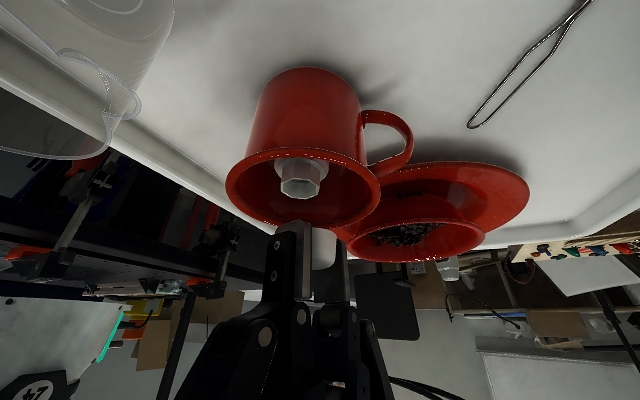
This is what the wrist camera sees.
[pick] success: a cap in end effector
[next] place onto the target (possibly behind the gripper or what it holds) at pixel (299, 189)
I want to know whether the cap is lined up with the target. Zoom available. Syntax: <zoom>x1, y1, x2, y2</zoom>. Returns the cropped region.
<zoom>260, 150, 370, 260</zoom>
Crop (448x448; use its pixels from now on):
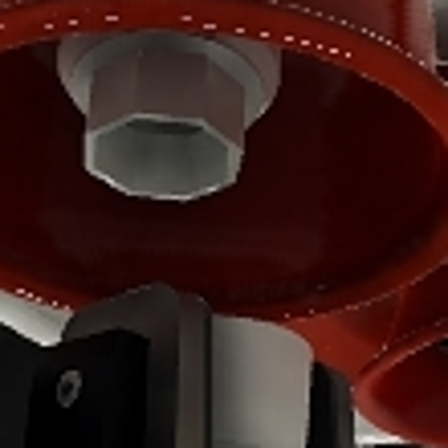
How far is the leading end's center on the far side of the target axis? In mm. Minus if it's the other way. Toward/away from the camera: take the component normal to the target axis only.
6
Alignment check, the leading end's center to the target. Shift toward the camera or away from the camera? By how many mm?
toward, 6 mm
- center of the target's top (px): [162, 159]
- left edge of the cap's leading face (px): [95, 351]
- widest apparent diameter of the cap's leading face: 216 px
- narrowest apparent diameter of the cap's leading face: 72 px
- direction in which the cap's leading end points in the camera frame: [0.00, -0.87, 0.49]
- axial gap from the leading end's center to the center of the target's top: 30 mm
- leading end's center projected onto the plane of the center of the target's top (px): [212, 183]
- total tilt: 1°
